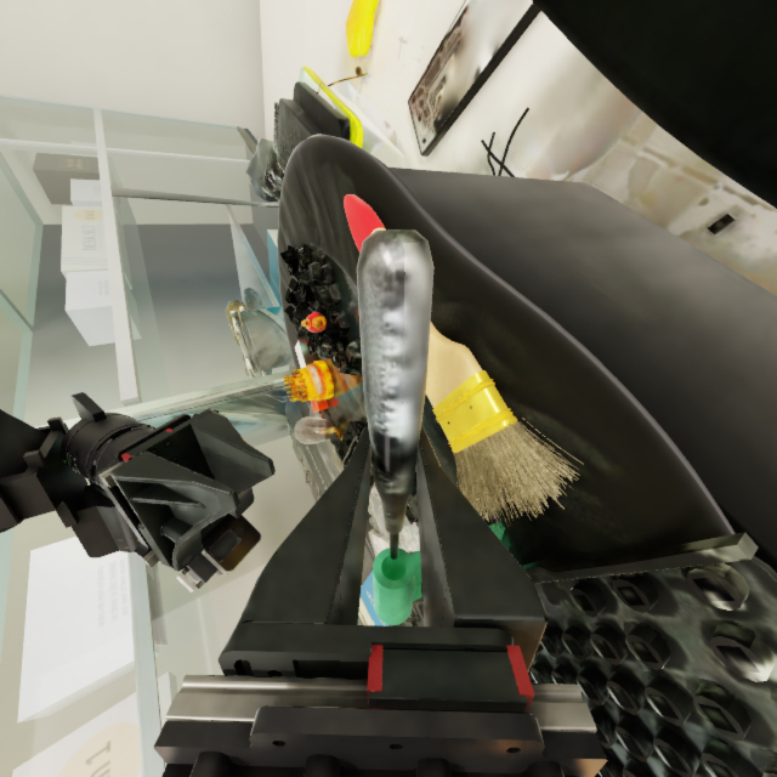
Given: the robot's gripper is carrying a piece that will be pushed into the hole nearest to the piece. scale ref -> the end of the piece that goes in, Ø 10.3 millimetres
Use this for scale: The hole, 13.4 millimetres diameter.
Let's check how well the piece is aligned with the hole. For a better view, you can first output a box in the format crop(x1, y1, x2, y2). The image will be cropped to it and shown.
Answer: crop(350, 480, 480, 610)
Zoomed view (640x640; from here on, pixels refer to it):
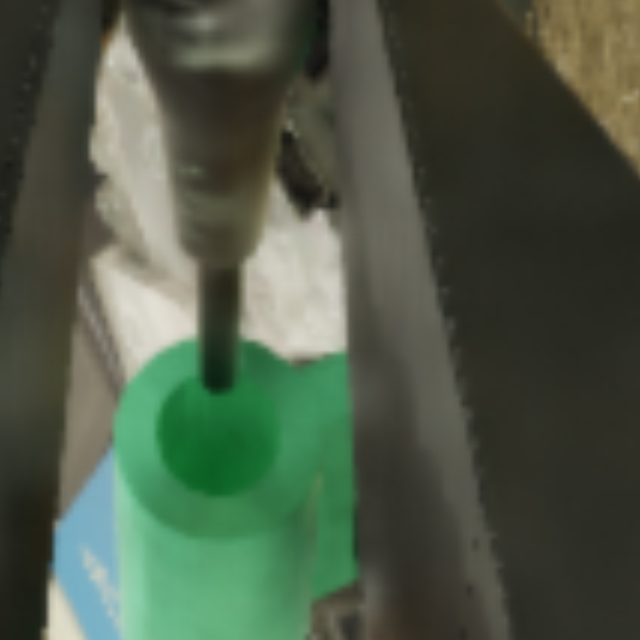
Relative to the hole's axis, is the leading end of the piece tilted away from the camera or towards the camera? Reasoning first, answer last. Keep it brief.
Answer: Leading end at (219, 374)
50 mm back along its center line: (221, 28)
If it were straight, that would be at (225, 47)
The difference has a component of 19.5 px away from the camera
At about 8.45 px/mm, that's 19.5 / 8.45 = 2.3 mm
Its back end leans asin(2.3 / 50) = 3° that way, so its leading end points towards the camera
So: towards
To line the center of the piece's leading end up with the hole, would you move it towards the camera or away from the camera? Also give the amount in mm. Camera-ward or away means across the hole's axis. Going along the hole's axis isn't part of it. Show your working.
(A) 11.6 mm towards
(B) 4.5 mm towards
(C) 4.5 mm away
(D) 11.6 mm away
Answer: Leading end at (219, 374), hole at (218, 431)
Gap along the axis ≈ 2.9 mm
Pushed straight in, it lands at (218, 389)
Its miss has a component of 41.7 px away from the camera
Scale that way ≈ 9.22 px/mm
Offset = 41.7 / 9.22 = 4.5 mm
So: B
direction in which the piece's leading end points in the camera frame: [0.01, 0.89, 0.46]
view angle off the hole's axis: 30°
